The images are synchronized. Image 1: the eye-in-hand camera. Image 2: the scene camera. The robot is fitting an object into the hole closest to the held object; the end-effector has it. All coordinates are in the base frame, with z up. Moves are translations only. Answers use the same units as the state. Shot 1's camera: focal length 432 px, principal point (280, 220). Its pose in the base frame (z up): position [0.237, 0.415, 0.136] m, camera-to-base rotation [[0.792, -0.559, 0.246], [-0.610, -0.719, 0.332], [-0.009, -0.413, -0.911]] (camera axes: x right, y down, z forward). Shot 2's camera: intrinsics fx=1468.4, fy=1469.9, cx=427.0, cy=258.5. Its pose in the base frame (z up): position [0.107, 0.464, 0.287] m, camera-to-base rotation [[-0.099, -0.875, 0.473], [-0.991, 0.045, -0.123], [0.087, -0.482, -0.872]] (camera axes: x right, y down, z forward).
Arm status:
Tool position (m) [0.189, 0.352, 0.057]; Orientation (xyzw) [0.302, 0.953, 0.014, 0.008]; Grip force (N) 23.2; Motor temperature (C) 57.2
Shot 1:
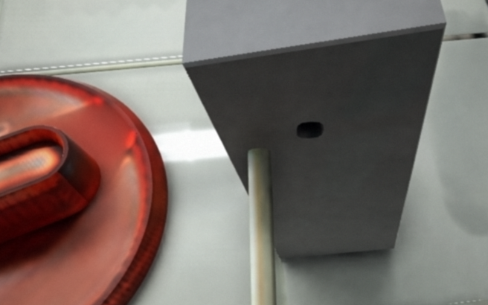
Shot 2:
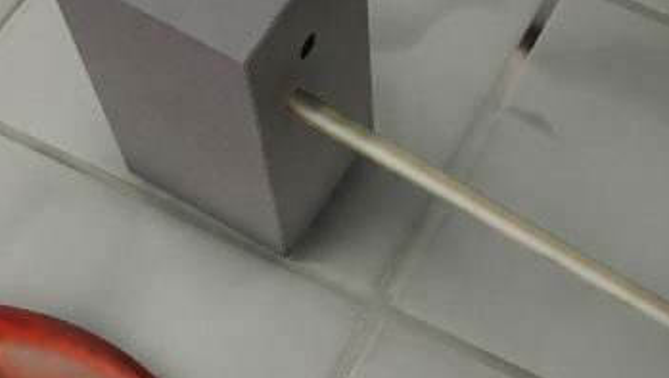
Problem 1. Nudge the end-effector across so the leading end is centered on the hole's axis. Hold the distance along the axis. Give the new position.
[0.197, 0.347, 0.060]

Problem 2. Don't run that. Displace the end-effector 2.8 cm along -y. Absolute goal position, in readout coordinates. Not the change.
[0.189, 0.324, 0.057]

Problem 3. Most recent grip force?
23.2 N
